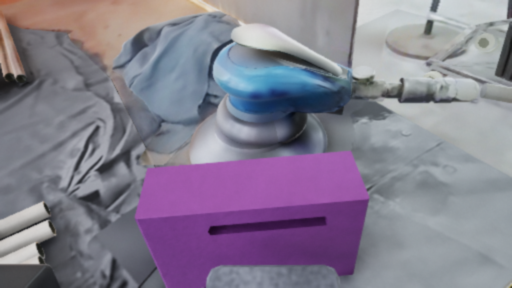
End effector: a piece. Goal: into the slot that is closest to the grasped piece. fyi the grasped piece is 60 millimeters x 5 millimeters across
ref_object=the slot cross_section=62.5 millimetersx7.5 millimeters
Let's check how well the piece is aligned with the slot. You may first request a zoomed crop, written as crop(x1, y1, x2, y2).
crop(130, 28, 390, 288)
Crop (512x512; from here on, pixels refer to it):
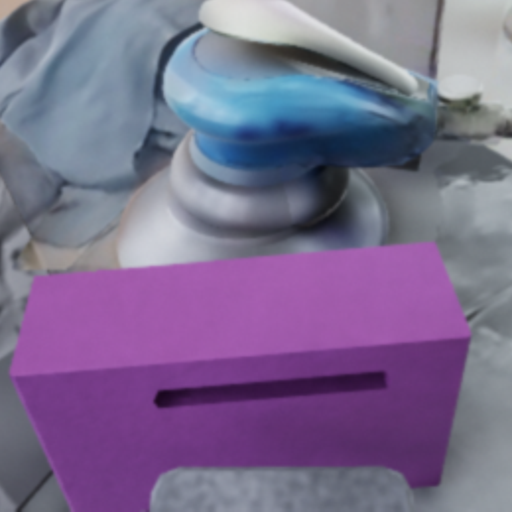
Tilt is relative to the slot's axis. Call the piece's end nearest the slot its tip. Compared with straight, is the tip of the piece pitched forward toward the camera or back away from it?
The tip is pitched forward toward the camera.
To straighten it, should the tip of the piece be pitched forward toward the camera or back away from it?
The tip should be pitched back away from the camera.
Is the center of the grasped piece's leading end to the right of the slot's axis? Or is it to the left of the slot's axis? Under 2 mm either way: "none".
none
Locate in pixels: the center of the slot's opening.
(272, 389)
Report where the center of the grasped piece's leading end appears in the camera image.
(280, 466)
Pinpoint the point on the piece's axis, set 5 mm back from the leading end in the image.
(280, 488)
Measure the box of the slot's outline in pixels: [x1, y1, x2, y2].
[150, 370, 392, 408]
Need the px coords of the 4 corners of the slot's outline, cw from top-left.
(150, 391), (392, 370), (390, 388), (154, 408)
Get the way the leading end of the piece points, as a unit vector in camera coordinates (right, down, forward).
[0.01, -0.77, 0.63]
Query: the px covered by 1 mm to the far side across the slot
2.4
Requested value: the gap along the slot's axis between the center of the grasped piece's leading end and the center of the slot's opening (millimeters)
22.2
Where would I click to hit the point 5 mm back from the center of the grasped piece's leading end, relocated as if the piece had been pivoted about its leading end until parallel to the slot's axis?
(282, 486)
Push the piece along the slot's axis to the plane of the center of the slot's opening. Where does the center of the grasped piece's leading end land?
(272, 389)
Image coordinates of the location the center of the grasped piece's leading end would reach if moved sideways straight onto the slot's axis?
(280, 466)
